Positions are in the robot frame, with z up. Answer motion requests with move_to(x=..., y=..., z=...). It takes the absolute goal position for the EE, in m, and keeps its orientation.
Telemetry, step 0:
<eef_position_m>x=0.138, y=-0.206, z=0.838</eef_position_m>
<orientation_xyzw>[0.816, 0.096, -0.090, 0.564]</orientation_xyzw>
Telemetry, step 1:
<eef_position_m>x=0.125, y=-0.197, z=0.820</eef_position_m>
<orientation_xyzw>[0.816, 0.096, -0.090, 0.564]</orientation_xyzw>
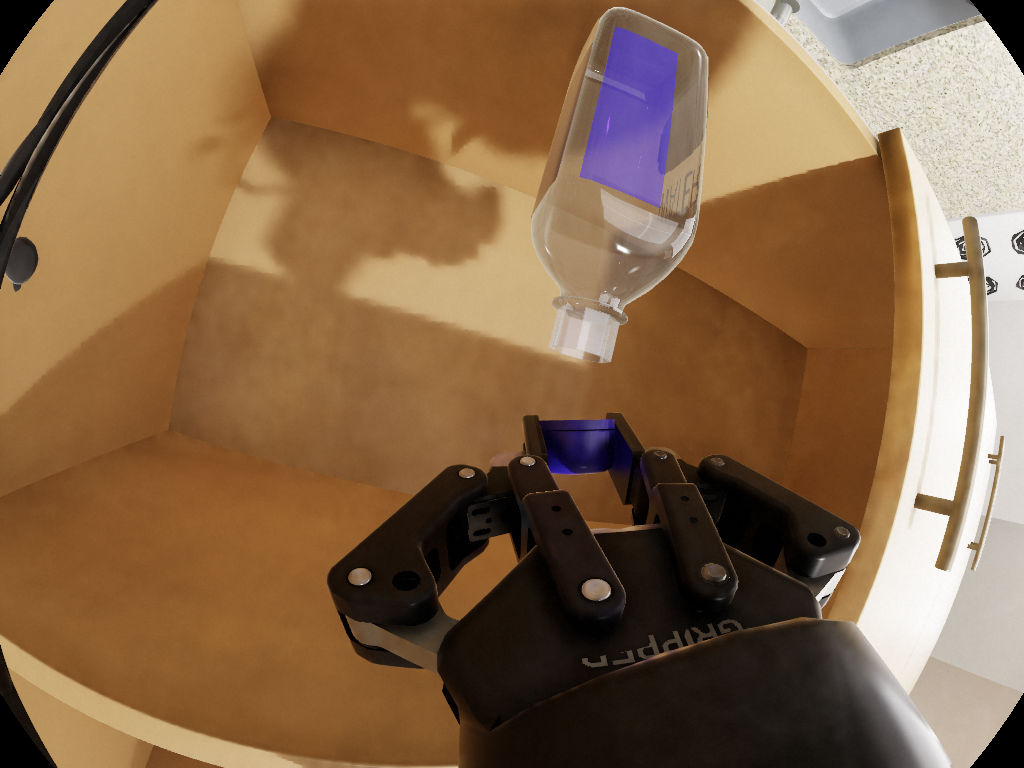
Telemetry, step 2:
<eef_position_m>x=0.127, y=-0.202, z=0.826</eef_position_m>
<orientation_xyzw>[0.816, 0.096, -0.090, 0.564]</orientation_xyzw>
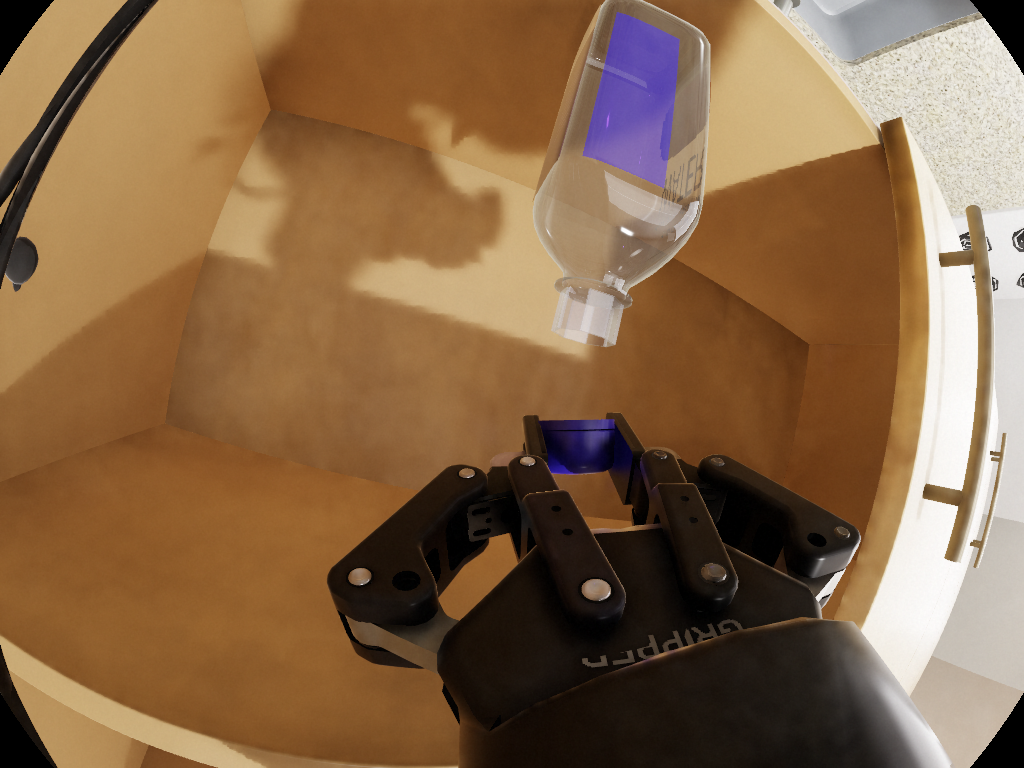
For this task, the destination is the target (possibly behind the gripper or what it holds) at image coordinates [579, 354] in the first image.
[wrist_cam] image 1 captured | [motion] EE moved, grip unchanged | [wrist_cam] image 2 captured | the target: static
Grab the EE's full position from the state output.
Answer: x=0.127, y=-0.202, z=0.826
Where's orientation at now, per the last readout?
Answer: [0.816, 0.096, -0.090, 0.564]
